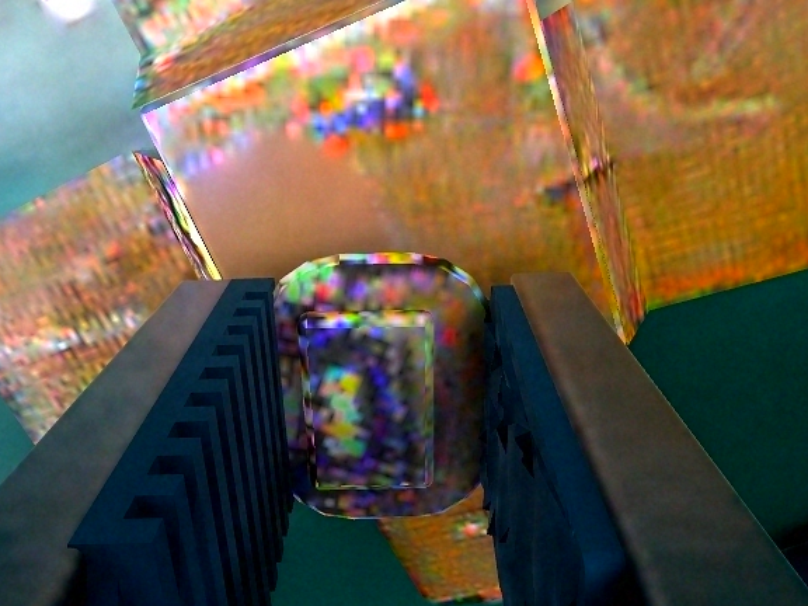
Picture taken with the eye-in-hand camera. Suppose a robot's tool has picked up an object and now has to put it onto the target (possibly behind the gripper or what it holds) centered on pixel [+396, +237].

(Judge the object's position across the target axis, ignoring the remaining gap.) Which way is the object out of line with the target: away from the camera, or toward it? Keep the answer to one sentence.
It is out of line away from the camera.
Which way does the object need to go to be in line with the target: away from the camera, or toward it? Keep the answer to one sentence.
It needs to go toward the camera.
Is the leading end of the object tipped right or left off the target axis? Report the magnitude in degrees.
left, 3°
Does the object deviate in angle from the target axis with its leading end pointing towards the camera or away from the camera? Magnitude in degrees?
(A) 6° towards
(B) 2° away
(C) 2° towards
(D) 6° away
B
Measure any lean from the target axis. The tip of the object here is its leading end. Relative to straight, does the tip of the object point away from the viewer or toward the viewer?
away
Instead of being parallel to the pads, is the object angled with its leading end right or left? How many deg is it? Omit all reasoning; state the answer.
0°
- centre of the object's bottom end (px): (380, 394)
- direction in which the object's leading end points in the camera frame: [-0.01, -0.44, 0.90]
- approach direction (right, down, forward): [0.04, -0.47, 0.88]
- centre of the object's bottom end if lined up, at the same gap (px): (383, 300)
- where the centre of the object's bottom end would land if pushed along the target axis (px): (393, 315)
